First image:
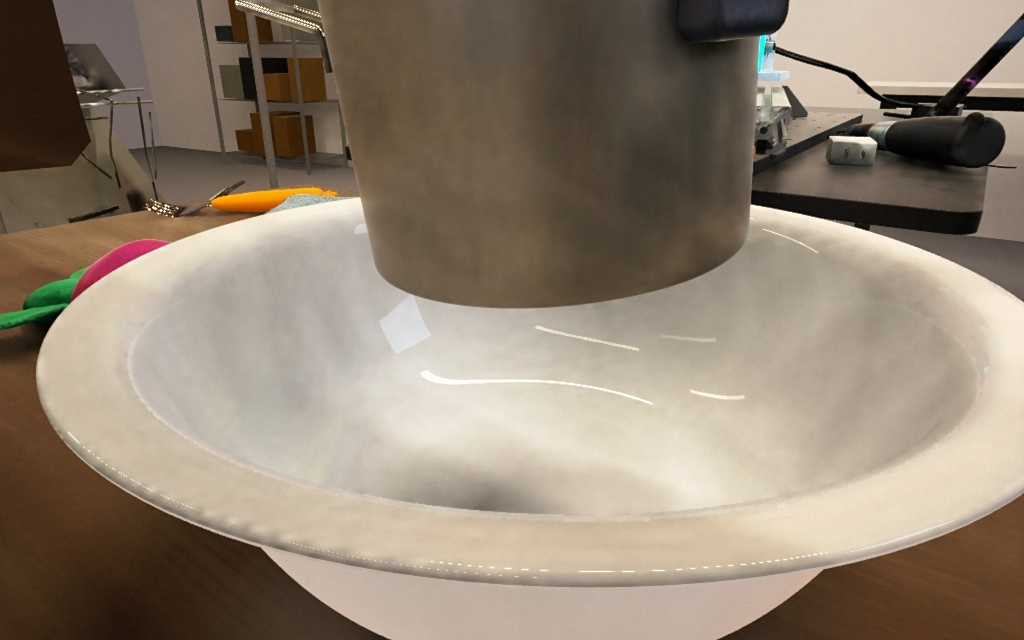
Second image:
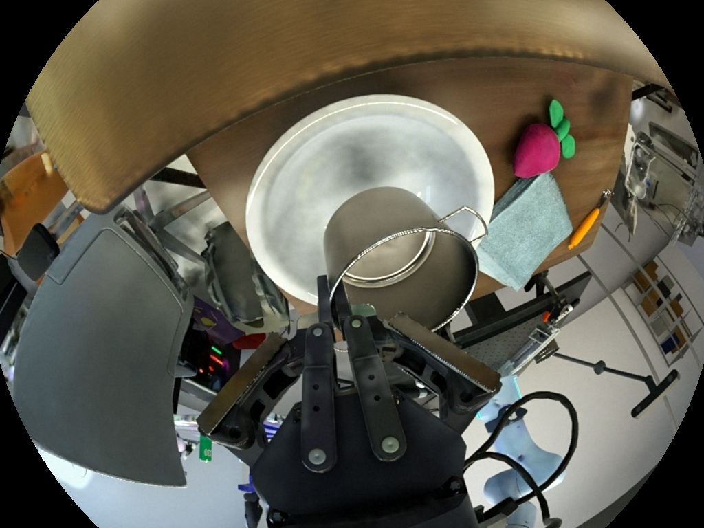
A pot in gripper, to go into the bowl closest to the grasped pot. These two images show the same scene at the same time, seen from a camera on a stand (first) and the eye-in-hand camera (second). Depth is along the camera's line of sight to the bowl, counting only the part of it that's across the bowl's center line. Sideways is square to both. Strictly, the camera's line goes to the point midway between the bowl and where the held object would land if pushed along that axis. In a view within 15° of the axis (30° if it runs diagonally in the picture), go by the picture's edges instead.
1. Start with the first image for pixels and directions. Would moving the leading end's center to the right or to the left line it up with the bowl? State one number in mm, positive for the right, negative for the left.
-4
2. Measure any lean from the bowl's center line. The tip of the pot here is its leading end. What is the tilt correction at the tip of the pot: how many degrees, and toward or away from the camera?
3° toward the camera
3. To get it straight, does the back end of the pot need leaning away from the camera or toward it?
Away from the camera
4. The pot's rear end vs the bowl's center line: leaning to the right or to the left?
Left
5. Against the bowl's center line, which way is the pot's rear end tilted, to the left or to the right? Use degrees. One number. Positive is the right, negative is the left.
-6
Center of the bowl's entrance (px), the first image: [540, 262]
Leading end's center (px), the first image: [556, 237]
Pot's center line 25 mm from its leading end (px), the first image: [548, 135]
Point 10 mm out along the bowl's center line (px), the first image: [541, 224]
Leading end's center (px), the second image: [380, 239]
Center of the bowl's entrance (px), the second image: [381, 231]
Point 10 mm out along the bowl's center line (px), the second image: [384, 239]
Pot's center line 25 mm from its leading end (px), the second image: [389, 258]
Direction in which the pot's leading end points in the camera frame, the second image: [-0.18, -0.60, 0.78]
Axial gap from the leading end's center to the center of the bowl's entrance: 6 mm
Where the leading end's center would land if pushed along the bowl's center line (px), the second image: [378, 234]
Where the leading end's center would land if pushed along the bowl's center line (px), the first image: [555, 262]
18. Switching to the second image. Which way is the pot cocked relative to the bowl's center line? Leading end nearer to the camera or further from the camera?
Further
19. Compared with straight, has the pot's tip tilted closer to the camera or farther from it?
Farther from the camera.
